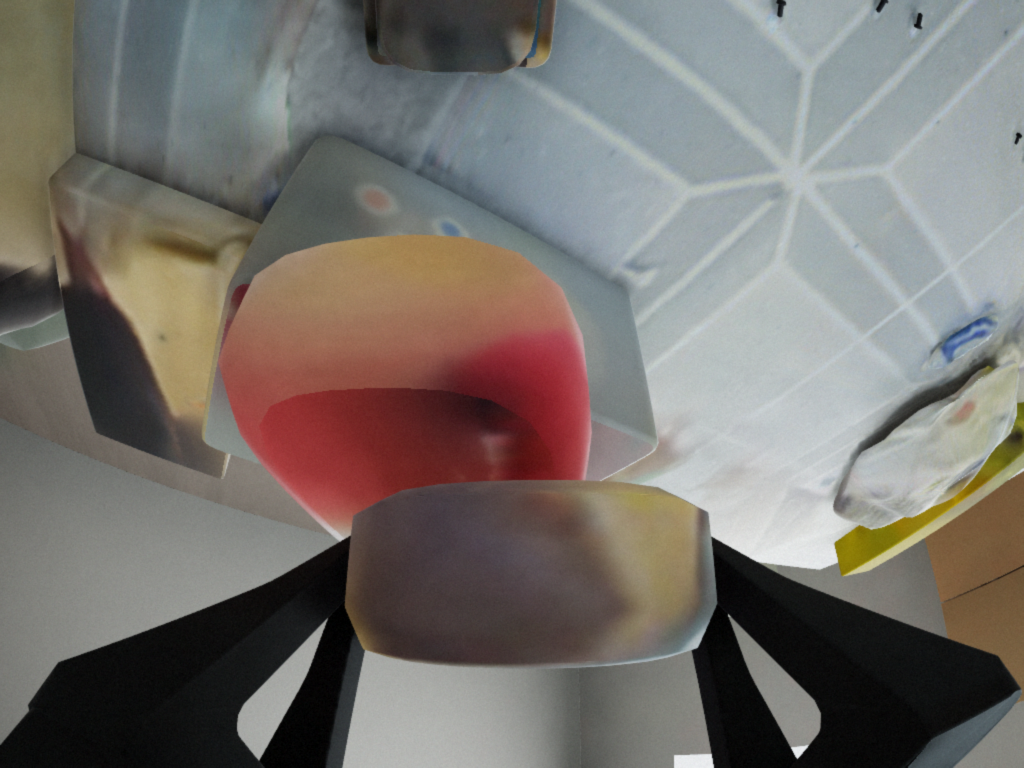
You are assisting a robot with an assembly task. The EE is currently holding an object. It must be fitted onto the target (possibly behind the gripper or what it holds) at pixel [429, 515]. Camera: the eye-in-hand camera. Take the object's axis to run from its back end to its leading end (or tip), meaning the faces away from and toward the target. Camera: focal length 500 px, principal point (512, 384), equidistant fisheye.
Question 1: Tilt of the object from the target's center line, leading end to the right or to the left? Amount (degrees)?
0 degrees
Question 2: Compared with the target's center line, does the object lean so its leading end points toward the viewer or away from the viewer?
Toward
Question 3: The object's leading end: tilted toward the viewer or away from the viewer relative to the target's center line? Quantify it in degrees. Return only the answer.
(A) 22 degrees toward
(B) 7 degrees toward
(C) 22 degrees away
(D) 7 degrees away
B
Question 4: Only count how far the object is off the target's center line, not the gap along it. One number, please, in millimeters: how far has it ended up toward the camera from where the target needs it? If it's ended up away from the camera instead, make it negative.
+7.0 mm
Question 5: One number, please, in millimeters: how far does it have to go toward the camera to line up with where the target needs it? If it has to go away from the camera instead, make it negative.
-7.0 mm
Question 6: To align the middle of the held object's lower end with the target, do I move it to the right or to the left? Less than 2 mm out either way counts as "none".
Left
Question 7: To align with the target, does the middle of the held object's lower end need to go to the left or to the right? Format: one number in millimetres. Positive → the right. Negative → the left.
-27.0
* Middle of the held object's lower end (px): (527, 547)
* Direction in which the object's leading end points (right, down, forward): [0.01, -0.87, 0.48]
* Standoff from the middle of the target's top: 10.9 mm
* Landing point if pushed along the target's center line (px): (527, 510)
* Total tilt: 7 degrees
